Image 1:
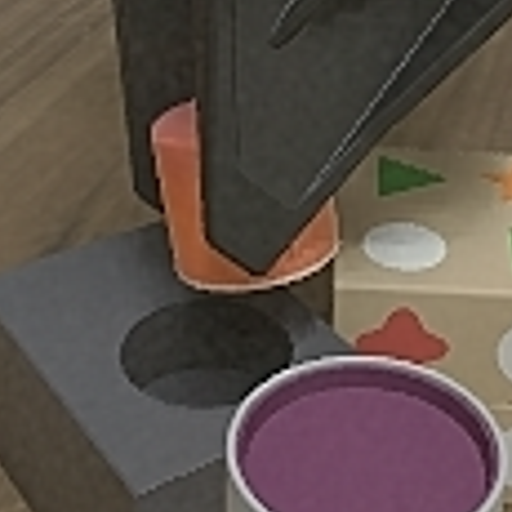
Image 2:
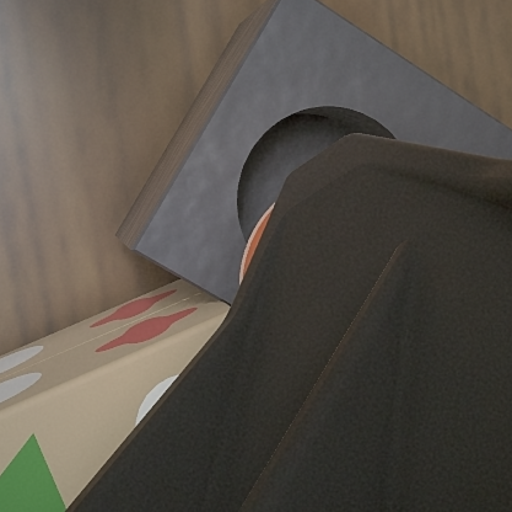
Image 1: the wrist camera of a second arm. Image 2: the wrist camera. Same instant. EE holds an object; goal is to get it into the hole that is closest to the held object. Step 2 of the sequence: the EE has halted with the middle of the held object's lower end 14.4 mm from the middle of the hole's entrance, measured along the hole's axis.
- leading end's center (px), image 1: (258, 254)
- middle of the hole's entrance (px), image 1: (207, 350)
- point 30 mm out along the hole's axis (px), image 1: (205, 196)
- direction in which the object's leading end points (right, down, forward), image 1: [0.14, 0.94, 0.32]
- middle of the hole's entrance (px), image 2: (329, 200)
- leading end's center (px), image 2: (329, 277)
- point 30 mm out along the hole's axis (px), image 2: (399, 205)
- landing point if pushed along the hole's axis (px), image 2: (302, 267)
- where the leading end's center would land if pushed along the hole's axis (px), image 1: (257, 324)
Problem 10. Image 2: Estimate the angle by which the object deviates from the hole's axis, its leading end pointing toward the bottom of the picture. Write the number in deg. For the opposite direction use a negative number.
-2
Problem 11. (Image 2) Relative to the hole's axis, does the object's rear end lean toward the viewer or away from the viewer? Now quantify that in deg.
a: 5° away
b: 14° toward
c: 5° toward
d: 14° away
d
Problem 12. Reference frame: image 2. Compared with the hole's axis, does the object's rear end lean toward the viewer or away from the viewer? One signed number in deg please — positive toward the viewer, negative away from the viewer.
-14
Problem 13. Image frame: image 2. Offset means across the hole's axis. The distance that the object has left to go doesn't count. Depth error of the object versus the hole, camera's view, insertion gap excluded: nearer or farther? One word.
nearer
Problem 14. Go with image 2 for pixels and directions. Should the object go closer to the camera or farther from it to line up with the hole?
Farther
